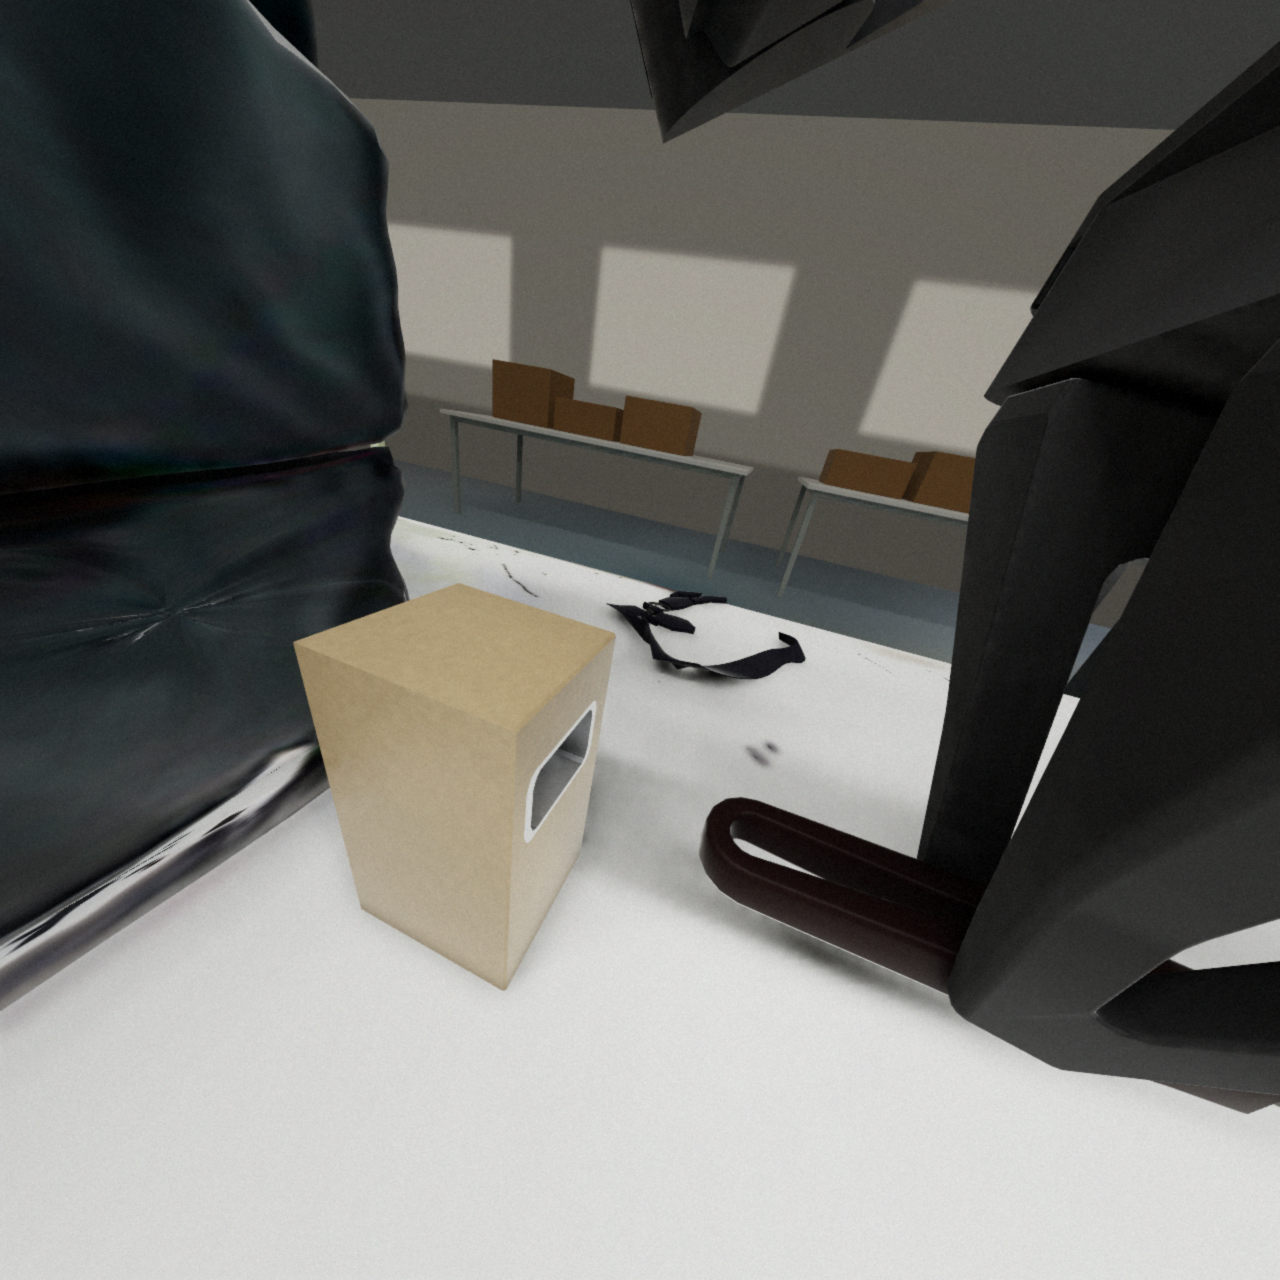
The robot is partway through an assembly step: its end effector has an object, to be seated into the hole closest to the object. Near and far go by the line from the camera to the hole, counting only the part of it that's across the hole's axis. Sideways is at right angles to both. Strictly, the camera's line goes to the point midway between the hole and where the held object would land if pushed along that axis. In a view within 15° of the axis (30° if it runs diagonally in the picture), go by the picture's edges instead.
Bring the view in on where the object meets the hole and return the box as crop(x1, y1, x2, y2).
crop(430, 490, 1150, 1210)
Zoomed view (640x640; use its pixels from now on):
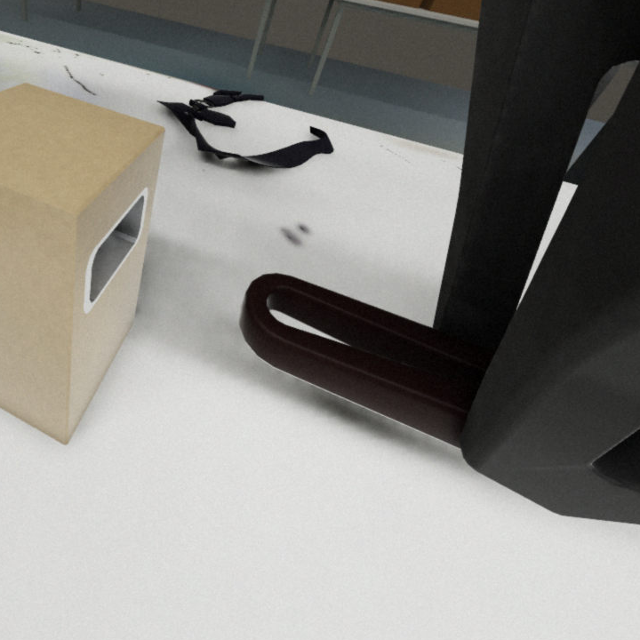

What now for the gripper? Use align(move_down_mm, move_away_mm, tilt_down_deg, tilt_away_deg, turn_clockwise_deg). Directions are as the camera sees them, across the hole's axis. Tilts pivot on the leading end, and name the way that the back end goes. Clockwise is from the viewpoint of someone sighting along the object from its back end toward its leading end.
align(-1.0, -1.7, 1, 0, 0)
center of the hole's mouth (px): [119, 245]
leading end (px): [242, 301]
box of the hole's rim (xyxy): [88, 190, 145, 308]
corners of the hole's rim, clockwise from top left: [145, 190], [138, 237], [88, 308], [92, 255]
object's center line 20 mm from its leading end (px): [345, 343]
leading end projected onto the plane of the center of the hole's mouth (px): [119, 250]
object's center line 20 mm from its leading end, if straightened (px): [345, 344]
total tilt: 1°
